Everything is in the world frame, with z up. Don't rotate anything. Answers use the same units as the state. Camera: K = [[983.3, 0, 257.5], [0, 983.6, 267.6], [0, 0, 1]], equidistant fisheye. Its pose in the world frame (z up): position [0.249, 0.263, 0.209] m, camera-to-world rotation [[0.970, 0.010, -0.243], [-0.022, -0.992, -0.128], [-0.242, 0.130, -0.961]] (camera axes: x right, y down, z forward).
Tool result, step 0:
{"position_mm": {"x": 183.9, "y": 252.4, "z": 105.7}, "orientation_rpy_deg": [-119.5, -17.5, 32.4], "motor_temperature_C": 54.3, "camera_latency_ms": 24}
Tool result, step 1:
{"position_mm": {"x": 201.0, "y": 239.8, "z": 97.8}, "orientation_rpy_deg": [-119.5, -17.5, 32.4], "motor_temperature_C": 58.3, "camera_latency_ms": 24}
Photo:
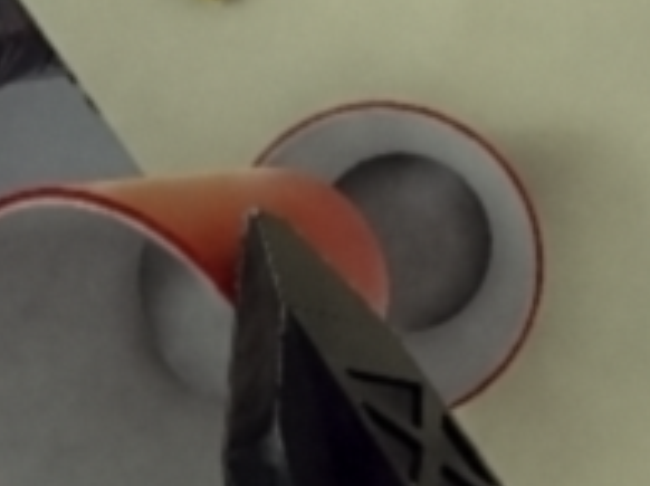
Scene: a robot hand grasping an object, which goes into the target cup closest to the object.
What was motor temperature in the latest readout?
58.3 C
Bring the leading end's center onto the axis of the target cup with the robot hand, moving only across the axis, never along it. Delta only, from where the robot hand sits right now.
{"x": 13.8, "y": 0.3, "z": 0.0}
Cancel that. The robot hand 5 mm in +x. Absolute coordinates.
{"x": 206.0, "y": 239.8, "z": 97.8}
